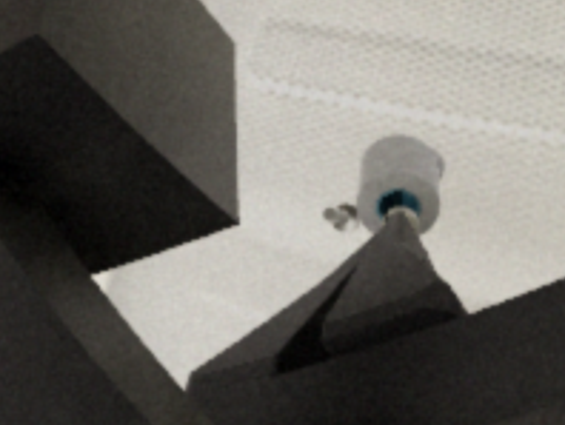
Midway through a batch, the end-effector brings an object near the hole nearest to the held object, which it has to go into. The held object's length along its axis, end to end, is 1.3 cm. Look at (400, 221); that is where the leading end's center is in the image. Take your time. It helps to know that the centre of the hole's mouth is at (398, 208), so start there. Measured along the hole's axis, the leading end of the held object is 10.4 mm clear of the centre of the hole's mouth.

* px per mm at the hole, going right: 3.7
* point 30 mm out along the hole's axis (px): (396, 276)
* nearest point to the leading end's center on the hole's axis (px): (397, 229)
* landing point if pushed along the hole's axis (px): (401, 199)

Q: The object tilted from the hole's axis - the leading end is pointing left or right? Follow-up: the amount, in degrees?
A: Hard to tell from this view: probably between 16 degrees left and 21 degrees right. I'd look again from closer, or from another side.

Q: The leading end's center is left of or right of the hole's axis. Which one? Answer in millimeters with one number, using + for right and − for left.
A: +0.7

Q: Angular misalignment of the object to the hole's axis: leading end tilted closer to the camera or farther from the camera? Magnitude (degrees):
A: Unclear from this view: probably between 9 degrees closer and 28 degrees farther. I'd look again from closer, or from another side.
